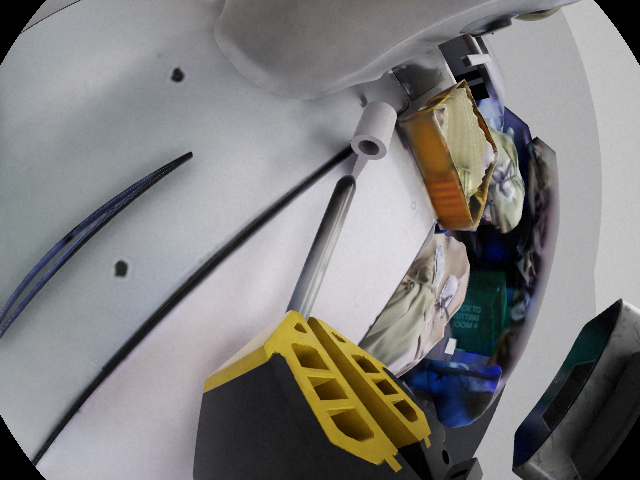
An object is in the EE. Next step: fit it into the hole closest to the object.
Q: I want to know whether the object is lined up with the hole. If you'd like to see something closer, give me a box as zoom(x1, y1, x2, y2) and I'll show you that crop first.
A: zoom(270, 100, 420, 250)
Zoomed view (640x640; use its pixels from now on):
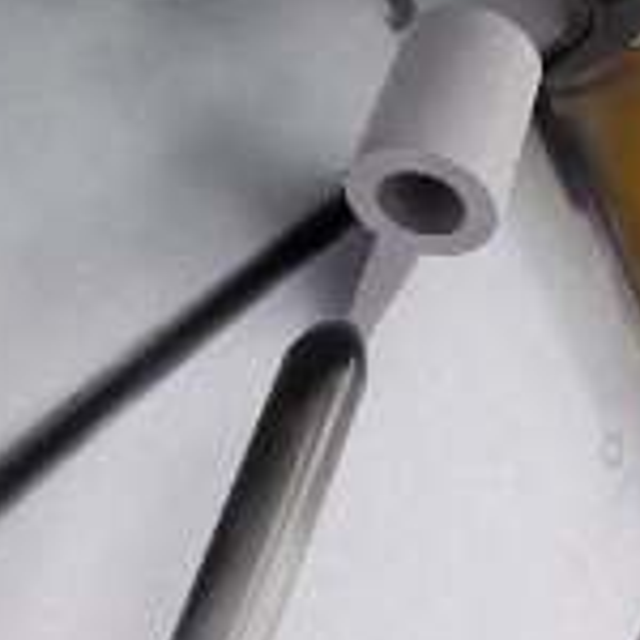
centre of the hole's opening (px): (420, 204)
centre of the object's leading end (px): (339, 331)
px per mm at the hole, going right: 8.2
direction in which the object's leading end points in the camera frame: [0.35, -0.90, 0.26]
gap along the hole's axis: 24 mm
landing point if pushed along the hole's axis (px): (398, 174)
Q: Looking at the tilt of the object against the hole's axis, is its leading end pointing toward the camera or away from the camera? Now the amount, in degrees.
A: toward, 1°
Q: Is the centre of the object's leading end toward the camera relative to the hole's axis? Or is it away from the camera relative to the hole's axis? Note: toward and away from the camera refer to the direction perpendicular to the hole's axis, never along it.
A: toward
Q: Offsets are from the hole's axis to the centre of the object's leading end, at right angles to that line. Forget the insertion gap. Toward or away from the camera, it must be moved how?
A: Away from the camera
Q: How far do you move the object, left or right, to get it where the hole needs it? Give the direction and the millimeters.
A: 4 mm right
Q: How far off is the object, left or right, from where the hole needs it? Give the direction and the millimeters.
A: 4 mm left
